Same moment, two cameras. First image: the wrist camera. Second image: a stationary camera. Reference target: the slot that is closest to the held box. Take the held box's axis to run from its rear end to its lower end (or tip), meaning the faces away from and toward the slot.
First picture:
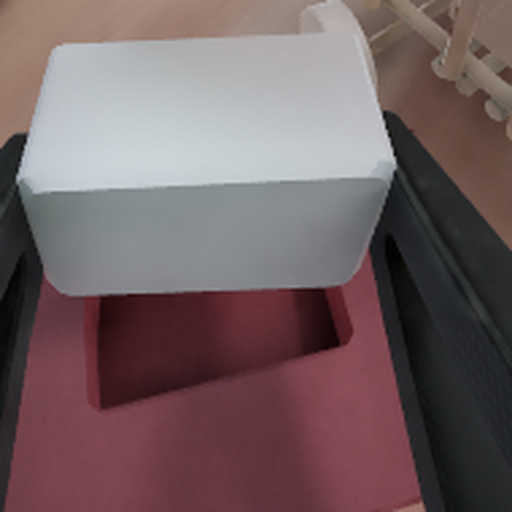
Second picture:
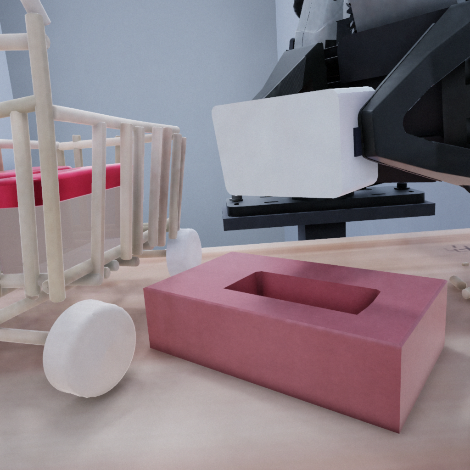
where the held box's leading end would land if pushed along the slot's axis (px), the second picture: (300, 289)
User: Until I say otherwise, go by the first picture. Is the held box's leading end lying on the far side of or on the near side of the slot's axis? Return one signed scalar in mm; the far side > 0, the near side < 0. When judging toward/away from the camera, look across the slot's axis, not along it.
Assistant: -0.1
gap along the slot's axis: 35.6 mm
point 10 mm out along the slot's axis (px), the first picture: (211, 279)
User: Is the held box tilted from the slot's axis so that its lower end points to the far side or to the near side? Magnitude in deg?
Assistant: near side, 4°
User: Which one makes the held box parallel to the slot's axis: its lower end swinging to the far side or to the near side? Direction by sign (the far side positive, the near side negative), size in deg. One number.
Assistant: +4
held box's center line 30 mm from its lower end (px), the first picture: (199, 107)
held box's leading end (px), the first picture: (207, 217)
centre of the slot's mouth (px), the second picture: (300, 289)
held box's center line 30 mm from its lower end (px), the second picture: (290, 101)
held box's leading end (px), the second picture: (297, 191)
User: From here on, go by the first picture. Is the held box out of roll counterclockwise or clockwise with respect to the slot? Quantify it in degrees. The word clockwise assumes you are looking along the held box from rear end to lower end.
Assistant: clockwise, 9°
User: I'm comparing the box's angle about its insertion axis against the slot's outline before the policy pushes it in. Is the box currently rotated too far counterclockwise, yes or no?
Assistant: No.
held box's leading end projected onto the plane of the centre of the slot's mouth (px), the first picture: (214, 300)
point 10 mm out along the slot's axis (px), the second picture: (299, 263)
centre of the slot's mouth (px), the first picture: (213, 299)
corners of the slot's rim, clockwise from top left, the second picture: (223, 288), (258, 270), (384, 290), (359, 315)
